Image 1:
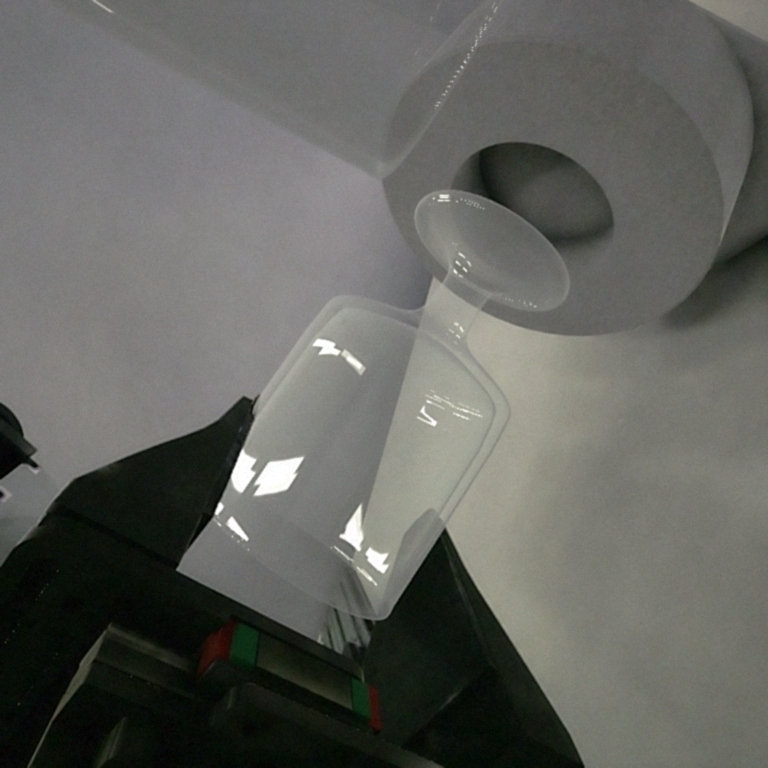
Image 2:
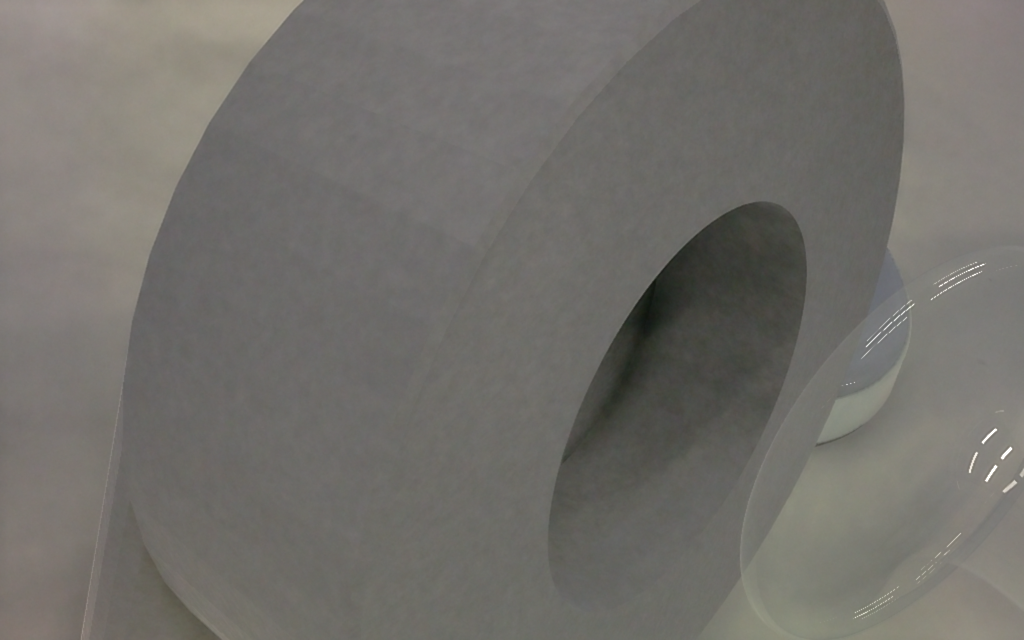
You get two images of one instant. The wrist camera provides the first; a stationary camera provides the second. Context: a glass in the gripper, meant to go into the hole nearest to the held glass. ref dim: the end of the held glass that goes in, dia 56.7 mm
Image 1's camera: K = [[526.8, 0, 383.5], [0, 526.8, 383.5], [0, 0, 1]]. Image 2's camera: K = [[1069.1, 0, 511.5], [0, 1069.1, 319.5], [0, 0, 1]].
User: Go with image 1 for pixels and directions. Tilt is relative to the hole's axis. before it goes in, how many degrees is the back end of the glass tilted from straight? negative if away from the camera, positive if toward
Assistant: -16.7°
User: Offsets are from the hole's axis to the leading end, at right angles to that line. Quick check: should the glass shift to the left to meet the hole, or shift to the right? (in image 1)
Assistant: It should shift to the right.
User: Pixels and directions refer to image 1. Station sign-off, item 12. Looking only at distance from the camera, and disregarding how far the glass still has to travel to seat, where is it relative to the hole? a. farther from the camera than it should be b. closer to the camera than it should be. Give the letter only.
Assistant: b
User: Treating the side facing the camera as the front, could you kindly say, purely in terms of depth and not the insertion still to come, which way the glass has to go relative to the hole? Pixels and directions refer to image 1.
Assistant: Toward the back
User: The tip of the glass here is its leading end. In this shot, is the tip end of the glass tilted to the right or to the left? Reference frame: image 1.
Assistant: It's tilted to the right.
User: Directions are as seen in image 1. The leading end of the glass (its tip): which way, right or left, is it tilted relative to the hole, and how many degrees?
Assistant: Right, 2.0°
